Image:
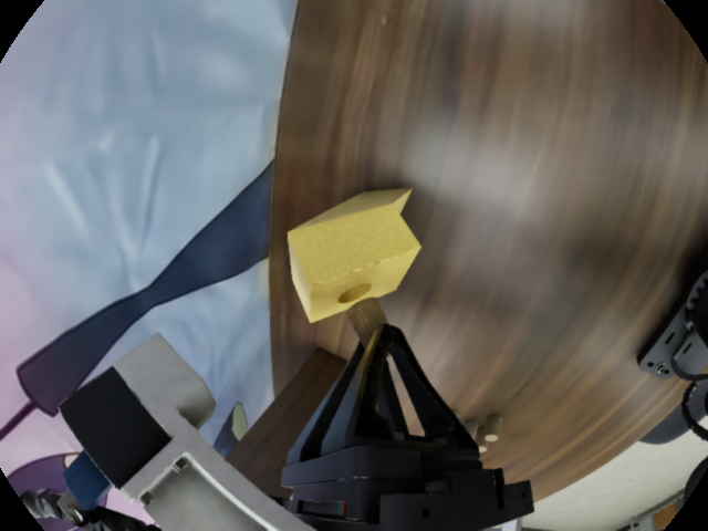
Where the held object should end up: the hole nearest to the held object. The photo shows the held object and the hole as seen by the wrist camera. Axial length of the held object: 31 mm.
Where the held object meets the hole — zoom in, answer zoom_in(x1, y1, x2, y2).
zoom_in(280, 230, 400, 350)
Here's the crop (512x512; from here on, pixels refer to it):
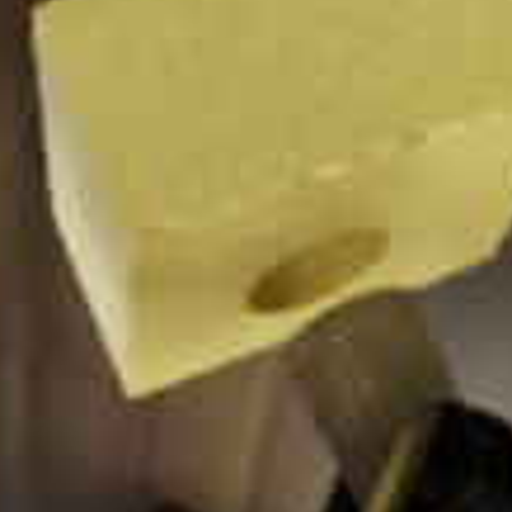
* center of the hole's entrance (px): [318, 272]
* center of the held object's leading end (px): [347, 330]
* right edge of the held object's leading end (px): [417, 294]
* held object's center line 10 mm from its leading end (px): [380, 394]
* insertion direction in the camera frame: [-0.42, -0.81, 0.41]
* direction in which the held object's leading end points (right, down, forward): [-0.41, -0.77, 0.48]
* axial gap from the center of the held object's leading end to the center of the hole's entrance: 13.5 mm
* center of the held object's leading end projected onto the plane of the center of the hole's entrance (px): [304, 244]

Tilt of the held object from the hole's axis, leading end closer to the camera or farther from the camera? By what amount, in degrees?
5° farther

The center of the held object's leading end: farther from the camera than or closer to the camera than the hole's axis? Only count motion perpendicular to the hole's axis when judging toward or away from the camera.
closer

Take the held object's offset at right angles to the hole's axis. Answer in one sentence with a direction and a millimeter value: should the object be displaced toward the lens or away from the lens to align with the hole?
It should be displaced 12.8 mm away from the lens.
